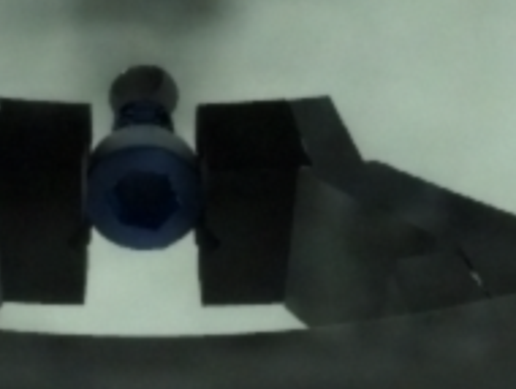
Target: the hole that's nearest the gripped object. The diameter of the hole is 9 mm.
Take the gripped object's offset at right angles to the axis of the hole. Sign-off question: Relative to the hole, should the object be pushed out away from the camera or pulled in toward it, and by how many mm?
In toward the camera, 4 mm
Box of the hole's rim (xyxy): [110, 66, 176, 127]
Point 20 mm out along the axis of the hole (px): (162, 142)
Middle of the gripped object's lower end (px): (143, 125)
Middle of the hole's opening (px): (143, 96)
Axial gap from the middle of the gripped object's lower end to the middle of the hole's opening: 1 mm
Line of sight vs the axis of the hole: 17°
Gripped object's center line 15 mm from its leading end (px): (142, 160)
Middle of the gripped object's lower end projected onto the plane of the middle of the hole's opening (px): (142, 124)

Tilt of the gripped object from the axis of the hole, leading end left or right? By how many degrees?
Right, 6°

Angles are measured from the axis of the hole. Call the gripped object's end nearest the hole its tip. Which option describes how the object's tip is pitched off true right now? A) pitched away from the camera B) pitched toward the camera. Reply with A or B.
A
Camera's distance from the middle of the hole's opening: 11.5 cm
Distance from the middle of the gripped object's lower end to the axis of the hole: 4 mm
